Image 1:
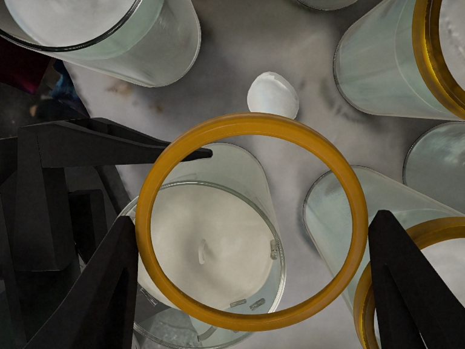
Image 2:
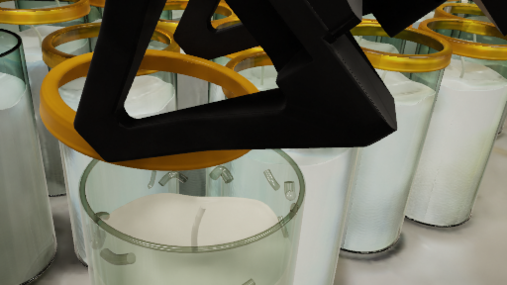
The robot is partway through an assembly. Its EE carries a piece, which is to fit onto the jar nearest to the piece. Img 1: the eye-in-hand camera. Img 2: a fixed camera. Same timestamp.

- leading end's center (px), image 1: (250, 223)
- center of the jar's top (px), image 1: (193, 270)
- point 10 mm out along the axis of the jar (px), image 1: (189, 282)
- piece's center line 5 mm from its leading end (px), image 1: (250, 230)
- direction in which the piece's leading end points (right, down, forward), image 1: [0.03, -0.29, 0.96]
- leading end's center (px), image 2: (157, 110)
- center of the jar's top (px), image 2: (195, 174)
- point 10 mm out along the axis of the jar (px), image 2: (195, 147)
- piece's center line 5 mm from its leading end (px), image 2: (159, 98)
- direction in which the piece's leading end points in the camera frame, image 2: [-0.17, 0.86, 0.49]
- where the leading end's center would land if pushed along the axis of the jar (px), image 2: (158, 134)
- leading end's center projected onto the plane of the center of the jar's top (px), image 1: (250, 215)

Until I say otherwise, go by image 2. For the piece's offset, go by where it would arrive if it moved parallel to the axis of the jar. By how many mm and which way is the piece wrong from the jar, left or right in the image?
11.9 mm left

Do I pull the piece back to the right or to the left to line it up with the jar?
right

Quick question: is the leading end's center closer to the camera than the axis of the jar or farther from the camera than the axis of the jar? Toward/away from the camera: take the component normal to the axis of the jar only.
farther

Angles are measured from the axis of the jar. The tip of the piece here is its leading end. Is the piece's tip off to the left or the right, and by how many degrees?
The left, 6°

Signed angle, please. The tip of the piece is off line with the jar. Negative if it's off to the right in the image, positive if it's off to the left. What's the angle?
6°

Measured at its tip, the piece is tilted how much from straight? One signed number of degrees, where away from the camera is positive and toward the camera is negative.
+2°

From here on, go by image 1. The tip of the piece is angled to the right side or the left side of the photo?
It is angled to the left side.

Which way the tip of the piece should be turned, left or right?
It should be turned to the right.
